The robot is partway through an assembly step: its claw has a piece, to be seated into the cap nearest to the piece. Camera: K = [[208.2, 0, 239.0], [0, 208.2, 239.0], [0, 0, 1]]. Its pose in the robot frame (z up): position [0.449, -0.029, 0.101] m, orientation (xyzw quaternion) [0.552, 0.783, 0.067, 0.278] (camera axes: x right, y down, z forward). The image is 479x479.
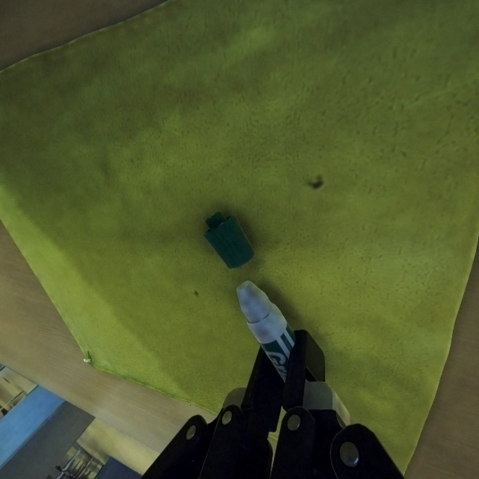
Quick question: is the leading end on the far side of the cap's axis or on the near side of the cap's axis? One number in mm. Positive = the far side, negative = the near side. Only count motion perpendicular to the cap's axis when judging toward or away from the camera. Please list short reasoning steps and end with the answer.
Leading end at [243, 285], cap at [242, 260]
Gap along the axis ≈ 8.5 mm
Pushed straight in, it lands at [233, 271]
Its miss has a component of 4.5 px to the near side
Scale that way ≈ 0.54 px/mm
Offset = 4.5 / 0.54 = 8.3 mm
Answer: -8.3
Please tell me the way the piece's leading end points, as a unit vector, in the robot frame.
[-0.64, -0.76, -0.05]
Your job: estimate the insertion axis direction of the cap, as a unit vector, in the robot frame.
[-0.64, -0.77, 0.01]
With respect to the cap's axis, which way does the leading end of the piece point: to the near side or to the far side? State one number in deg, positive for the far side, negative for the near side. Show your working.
Leading end at [243, 285]
30 mm back along its center line: [273, 333]
If it were straight, that would be at [274, 330]
The difference has a component of 1.4 px to the near side
At about 1.22 px/mm, that's 1.4 / 1.22 = 1.1 mm
Its tail end leans asin(1.1 / 30) = 2° that way, so its leading end points to the far side
Answer: 2
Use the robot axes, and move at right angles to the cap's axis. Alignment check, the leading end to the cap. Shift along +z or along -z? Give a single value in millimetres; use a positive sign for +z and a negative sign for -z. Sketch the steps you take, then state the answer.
Move right ≈ 6.8 mm, along [-0.62, 0.51, -0.59]
Move to the far side ≈ 8.3 mm, along [0.45, -0.38, -0.81]
z: 6.8 × -0.59 + 8.3 × -0.81 = -10.7 mm
Answer: -10.7
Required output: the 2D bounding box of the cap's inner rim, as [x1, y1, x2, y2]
[230, 252, 253, 268]
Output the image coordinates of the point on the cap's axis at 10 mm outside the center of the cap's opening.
[252, 275]
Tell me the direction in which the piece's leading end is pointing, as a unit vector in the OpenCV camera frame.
[-0.52, -0.84, -0.13]
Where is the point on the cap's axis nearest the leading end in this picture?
[250, 273]
